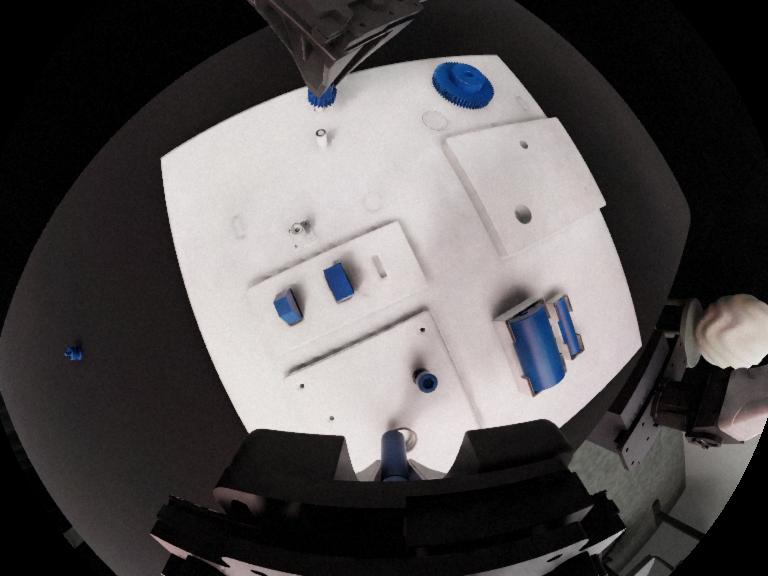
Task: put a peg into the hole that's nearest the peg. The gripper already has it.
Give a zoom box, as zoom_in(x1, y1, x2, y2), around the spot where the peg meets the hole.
zoom_in(350, 410, 460, 520)
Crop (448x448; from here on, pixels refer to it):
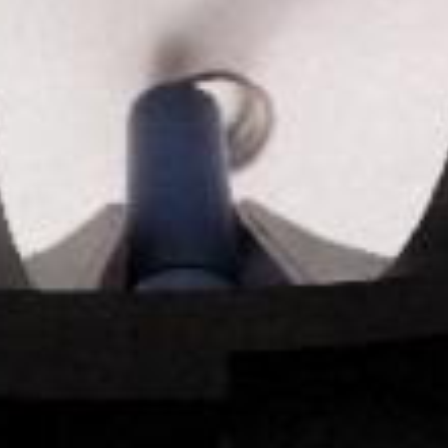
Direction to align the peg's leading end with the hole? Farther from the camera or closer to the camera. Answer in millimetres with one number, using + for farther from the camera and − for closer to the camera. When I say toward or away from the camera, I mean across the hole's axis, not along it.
8.9
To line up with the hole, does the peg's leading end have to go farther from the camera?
yes
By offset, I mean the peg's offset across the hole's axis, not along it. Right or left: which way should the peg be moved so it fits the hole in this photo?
right
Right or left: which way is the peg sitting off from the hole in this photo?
left
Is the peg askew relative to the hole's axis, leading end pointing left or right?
right
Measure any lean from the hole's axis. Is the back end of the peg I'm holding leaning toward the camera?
No.
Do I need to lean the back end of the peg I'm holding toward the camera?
Yes.
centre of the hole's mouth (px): [214, 126]
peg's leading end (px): [175, 120]
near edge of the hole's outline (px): [197, 83]
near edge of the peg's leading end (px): [159, 82]
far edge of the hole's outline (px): [230, 168]
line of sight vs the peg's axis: 32 degrees
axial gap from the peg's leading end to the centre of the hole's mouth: 9.8 mm
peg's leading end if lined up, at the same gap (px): [224, 151]
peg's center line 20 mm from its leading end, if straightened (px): [194, 175]
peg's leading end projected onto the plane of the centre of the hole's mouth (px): [166, 97]
